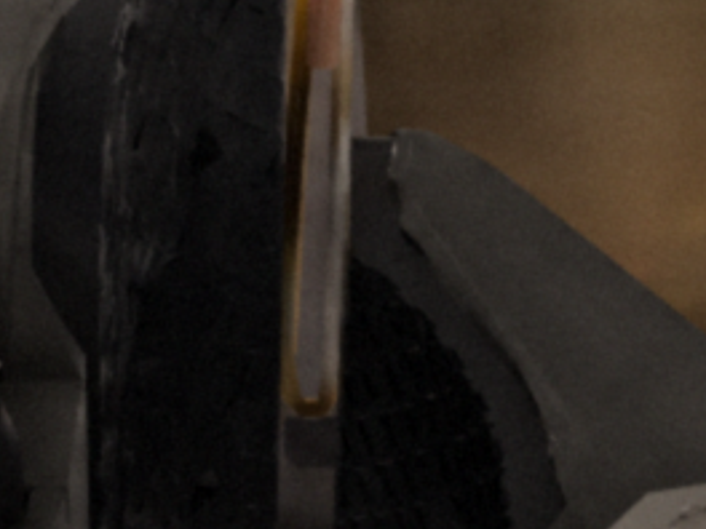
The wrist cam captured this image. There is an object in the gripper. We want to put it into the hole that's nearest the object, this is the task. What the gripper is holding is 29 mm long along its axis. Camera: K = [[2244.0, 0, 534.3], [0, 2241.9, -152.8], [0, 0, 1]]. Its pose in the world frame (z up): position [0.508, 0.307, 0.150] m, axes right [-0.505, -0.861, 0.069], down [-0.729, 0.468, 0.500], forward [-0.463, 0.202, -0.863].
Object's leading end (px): (308, 417)
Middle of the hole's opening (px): (338, 442)
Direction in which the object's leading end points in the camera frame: [-0.07, 0.92, 0.37]
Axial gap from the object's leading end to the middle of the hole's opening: 0.2 mm
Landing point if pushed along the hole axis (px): (308, 419)
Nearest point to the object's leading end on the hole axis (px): (338, 439)
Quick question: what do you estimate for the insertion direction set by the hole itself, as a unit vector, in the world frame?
[-0.81, 0.58, 0.00]
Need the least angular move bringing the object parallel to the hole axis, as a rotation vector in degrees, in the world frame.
[-5, -6, 0]
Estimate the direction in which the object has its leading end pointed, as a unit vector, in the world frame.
[-0.81, 0.57, 0.14]
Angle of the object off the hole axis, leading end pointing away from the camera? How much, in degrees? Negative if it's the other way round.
-8
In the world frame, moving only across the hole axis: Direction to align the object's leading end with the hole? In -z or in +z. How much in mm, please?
+z, 1.8 mm
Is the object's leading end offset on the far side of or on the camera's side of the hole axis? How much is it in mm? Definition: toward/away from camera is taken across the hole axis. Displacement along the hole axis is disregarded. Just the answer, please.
Far side, 1.7 mm
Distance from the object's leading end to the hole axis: 2.5 mm
